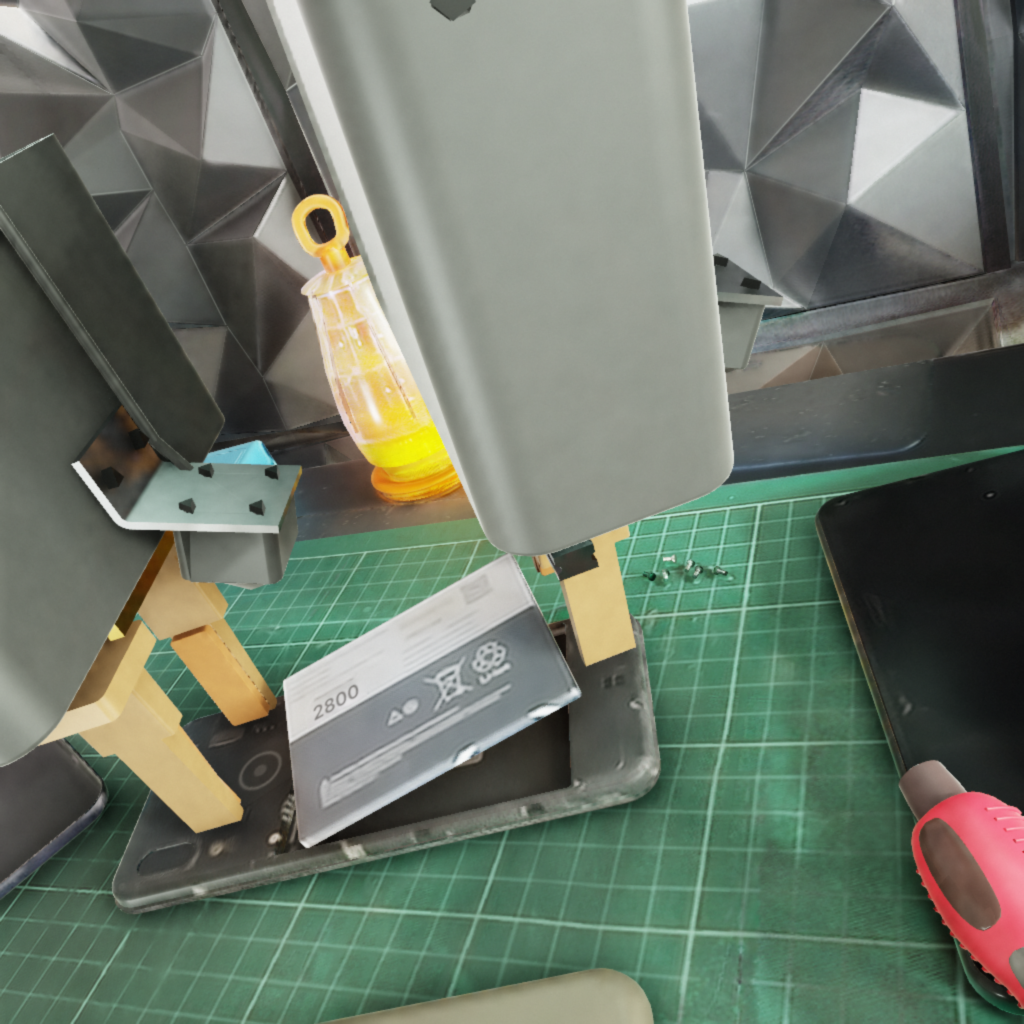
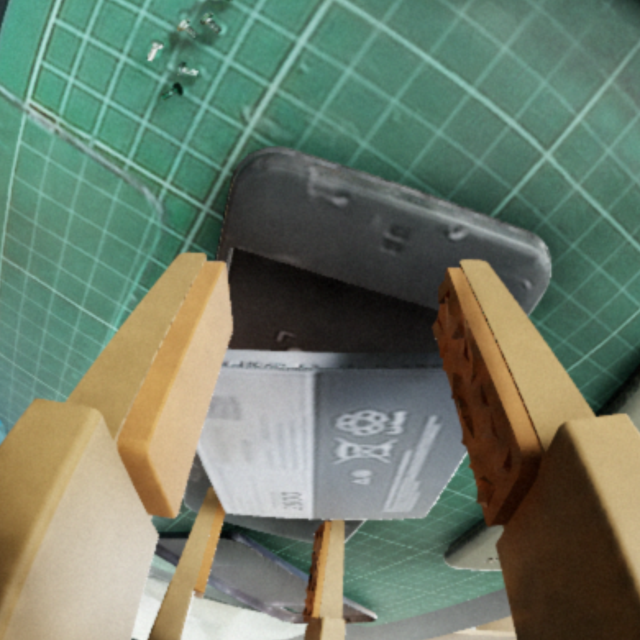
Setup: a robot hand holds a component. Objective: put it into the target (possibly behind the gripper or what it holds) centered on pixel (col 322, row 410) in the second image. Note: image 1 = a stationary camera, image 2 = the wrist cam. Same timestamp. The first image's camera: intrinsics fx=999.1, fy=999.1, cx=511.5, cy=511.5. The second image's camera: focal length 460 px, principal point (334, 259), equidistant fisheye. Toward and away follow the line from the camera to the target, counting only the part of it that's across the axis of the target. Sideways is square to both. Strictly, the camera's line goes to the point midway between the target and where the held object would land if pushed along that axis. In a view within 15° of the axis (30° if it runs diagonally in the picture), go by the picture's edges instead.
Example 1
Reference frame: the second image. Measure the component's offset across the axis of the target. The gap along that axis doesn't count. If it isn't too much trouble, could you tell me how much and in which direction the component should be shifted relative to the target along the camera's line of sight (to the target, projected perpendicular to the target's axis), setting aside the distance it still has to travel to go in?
4.4 mm away from the camera

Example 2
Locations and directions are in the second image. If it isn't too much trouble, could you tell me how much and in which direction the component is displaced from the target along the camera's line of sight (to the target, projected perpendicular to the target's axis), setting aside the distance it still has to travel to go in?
4.4 mm toward the camera

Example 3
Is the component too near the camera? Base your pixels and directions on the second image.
Yes

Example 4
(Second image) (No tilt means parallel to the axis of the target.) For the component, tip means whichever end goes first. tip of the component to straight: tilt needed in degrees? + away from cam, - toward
+7°

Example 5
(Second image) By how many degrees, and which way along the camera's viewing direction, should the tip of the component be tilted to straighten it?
7° away from the camera

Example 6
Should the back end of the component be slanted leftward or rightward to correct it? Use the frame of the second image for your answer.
It should be slanted leftward.

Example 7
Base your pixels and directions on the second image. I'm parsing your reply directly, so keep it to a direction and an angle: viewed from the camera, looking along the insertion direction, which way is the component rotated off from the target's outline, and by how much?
counterclockwise 14°

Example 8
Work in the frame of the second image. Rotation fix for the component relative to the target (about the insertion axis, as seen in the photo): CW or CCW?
CW

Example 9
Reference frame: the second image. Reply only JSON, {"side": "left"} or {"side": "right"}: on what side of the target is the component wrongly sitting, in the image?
{"side": "right"}

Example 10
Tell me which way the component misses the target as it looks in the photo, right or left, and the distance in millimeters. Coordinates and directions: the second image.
Right, 3.3 millimeters

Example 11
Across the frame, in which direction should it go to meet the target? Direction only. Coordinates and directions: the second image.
left
